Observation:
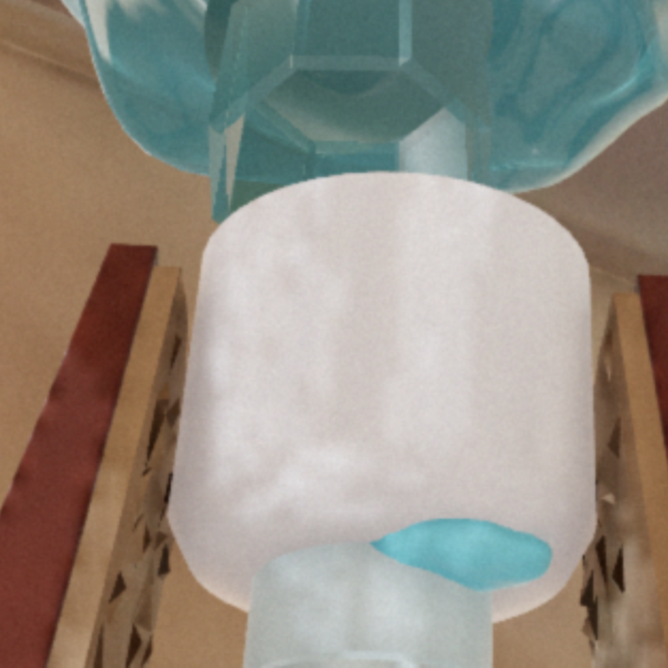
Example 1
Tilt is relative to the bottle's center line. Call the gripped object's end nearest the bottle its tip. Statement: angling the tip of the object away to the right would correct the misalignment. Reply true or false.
false
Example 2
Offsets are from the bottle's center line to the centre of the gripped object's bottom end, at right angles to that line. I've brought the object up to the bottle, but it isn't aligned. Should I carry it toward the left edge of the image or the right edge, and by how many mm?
The left edge, 4.1 mm
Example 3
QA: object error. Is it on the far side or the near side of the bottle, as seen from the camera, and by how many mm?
Far side, 2.1 mm
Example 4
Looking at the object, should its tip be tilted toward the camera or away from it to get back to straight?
away
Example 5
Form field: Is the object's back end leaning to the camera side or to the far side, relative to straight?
The back end leans 20° to the far side.
